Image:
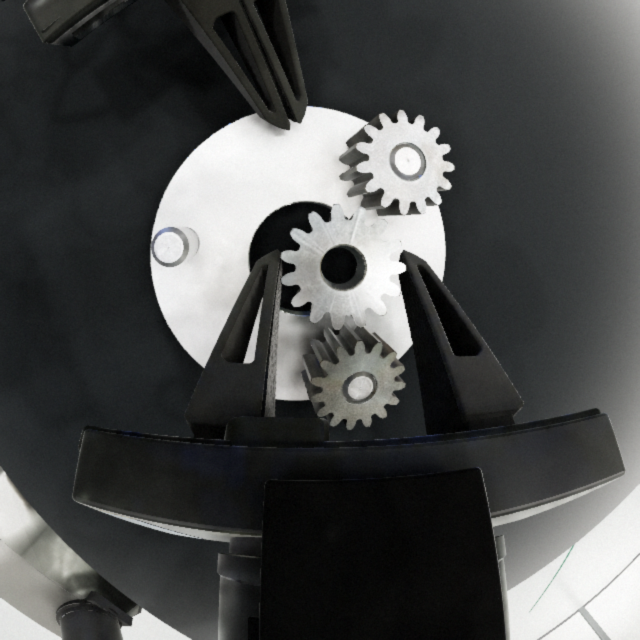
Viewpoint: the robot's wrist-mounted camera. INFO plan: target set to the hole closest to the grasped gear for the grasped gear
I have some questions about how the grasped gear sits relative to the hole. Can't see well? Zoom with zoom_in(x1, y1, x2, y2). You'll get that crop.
zoom_in(190, 130, 470, 410)
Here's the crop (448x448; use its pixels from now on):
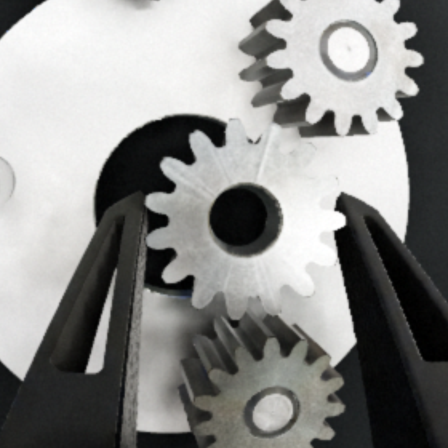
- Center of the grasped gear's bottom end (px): x=238, y=217
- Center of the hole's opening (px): x=187, y=207
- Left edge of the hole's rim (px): x=93, y=210
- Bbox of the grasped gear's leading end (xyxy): [155, 134, 320, 298]
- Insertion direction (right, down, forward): [-0.19, -0.28, 0.94]
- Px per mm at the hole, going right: 3.7
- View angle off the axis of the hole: 10°
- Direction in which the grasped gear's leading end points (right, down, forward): [0.00, -0.19, 0.98]

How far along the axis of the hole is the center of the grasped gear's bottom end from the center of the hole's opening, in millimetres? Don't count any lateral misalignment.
Unclear when looking along the axis: about 2 to 17 mm. A side view would help.
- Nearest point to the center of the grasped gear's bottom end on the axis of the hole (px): x=194, y=211
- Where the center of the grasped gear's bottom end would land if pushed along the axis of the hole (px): x=228, y=212

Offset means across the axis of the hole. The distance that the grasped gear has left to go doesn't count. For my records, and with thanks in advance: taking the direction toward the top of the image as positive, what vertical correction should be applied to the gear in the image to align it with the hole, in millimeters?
+1.6 mm

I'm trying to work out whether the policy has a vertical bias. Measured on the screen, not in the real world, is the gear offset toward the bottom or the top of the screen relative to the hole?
Bottom

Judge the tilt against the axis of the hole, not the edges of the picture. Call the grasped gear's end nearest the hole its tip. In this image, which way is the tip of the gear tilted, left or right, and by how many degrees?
Right, 11 degrees

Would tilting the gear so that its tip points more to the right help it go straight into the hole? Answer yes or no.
no

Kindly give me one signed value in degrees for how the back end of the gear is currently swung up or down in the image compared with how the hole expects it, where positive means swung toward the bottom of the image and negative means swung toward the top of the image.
-6°

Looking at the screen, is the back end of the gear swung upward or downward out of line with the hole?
upward
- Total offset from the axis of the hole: 11.4 mm
